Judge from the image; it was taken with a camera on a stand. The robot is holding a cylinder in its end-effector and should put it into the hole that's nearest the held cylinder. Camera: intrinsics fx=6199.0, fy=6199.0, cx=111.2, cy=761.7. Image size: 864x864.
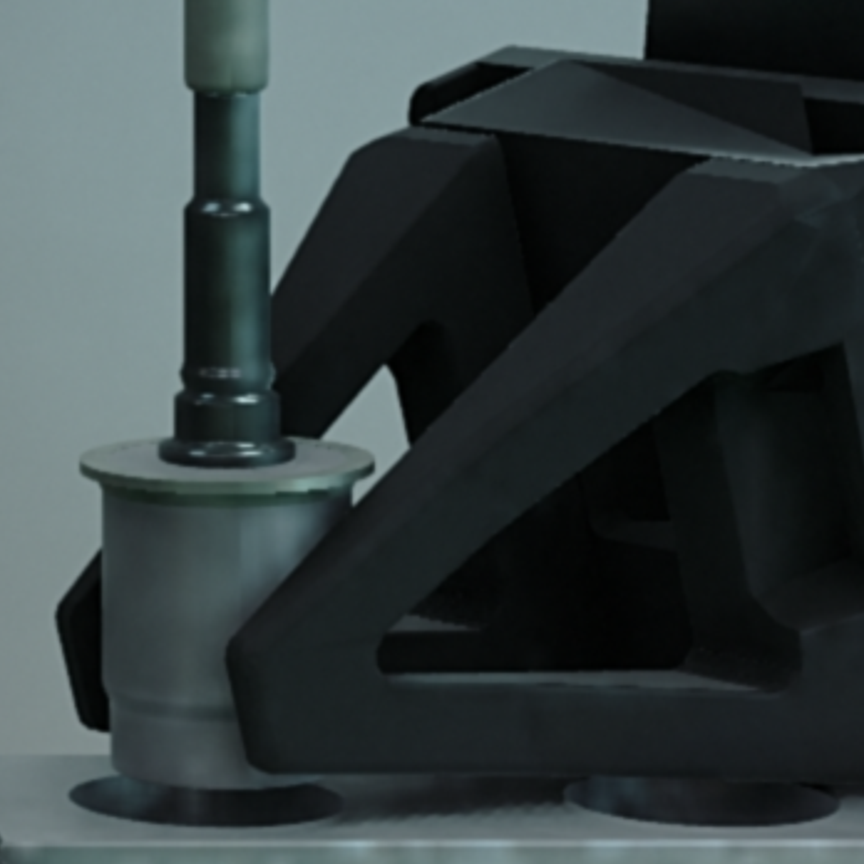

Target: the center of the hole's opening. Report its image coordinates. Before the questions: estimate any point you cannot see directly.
[207, 798]

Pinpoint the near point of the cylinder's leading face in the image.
[226, 790]

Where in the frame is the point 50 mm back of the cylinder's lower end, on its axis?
[226, 290]

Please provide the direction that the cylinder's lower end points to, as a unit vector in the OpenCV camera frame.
[0.00, 0.98, 0.21]

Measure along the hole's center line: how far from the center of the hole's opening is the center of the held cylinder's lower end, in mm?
3.3 mm

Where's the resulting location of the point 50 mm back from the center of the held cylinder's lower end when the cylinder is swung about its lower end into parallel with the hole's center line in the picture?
[243, 289]

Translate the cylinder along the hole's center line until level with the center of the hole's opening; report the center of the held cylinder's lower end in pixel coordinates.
[225, 796]

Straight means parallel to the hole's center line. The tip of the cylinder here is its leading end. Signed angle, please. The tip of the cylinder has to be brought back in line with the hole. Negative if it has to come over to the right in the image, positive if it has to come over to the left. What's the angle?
2°

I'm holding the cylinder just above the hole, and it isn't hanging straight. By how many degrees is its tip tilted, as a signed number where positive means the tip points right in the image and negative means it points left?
2°

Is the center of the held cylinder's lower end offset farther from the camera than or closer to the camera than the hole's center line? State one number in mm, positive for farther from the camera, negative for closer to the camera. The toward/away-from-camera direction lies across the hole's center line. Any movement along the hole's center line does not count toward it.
1.5
